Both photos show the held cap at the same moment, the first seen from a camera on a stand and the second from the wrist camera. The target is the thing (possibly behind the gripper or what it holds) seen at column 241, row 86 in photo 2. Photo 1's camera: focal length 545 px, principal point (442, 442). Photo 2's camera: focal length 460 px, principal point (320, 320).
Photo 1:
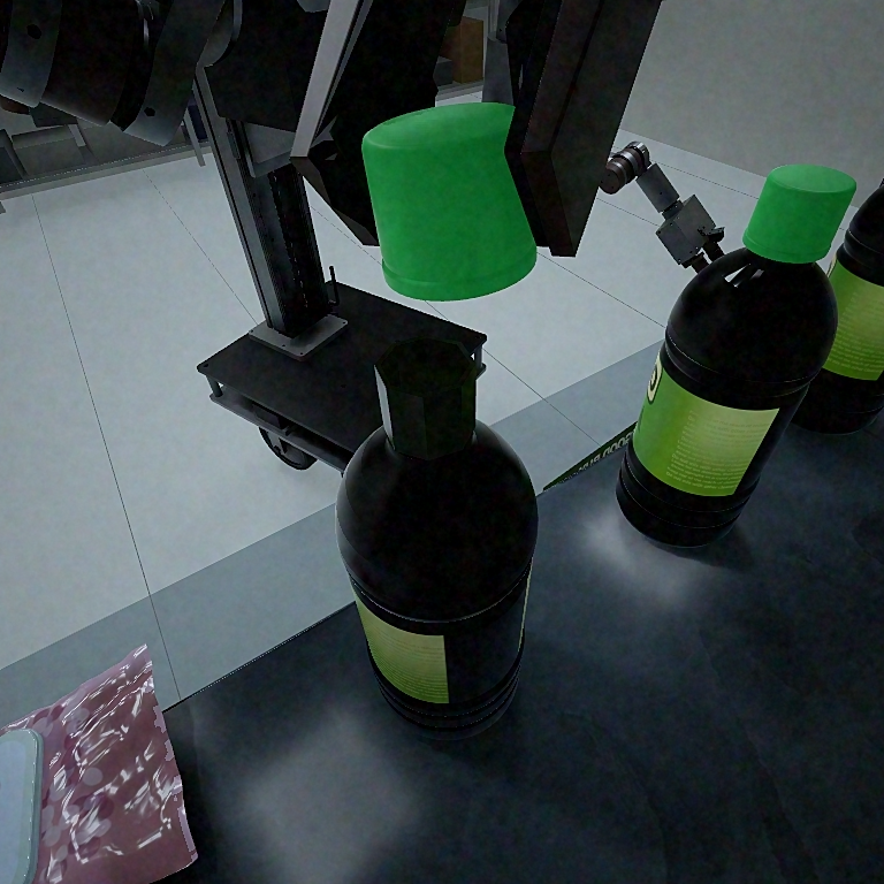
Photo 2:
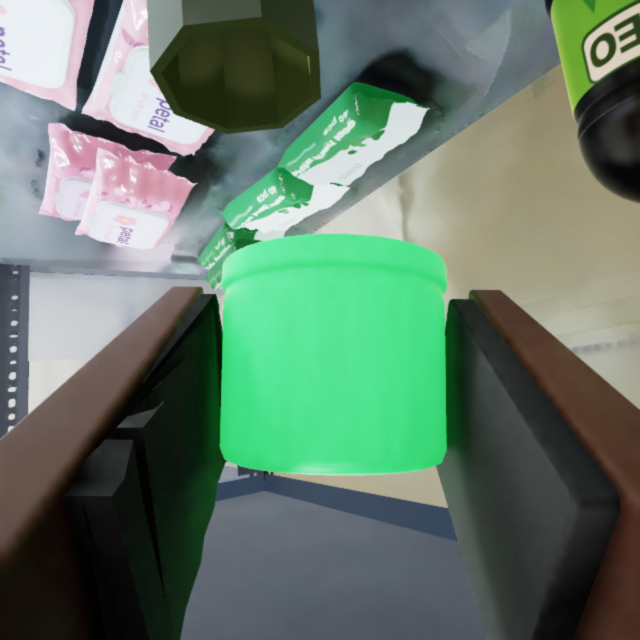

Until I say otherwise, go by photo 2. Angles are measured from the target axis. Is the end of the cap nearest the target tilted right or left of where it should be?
right
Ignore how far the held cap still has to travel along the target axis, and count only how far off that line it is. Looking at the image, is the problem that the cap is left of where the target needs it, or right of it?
It's right of it.
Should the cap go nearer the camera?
Yes
